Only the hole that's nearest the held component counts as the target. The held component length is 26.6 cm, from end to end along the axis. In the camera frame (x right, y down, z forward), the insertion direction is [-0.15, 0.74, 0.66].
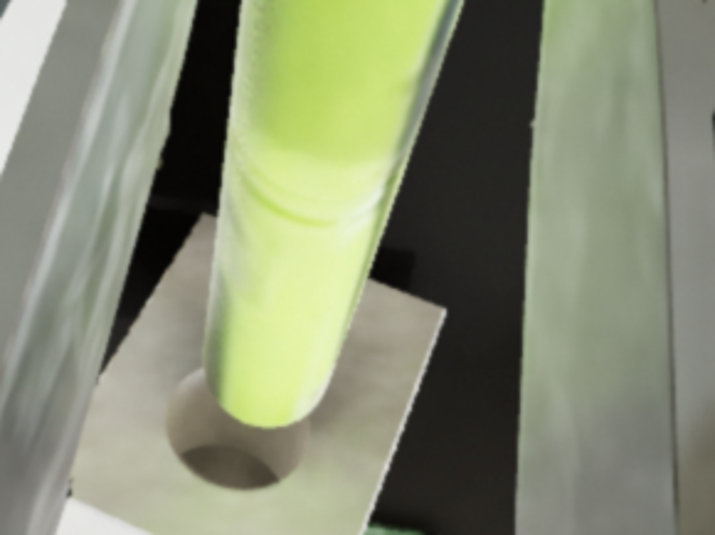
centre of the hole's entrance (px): (237, 423)
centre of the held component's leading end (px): (267, 368)
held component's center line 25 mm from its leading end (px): (283, 300)
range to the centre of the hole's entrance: 19.3 cm
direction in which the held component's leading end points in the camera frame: [-0.10, 0.55, 0.83]
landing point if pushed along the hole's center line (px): (261, 391)
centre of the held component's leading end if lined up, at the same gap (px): (242, 400)
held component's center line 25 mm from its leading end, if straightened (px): (292, 258)

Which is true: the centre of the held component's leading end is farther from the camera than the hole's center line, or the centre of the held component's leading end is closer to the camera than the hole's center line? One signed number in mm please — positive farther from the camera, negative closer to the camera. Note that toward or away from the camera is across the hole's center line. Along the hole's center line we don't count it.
6.4

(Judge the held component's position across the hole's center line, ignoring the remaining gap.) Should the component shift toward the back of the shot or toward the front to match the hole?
Toward the front

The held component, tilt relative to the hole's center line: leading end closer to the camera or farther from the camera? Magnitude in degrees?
15° farther

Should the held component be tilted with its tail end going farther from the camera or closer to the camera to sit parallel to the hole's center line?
farther

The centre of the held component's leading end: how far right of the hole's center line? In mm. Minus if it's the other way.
2.5

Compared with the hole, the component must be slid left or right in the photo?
Left
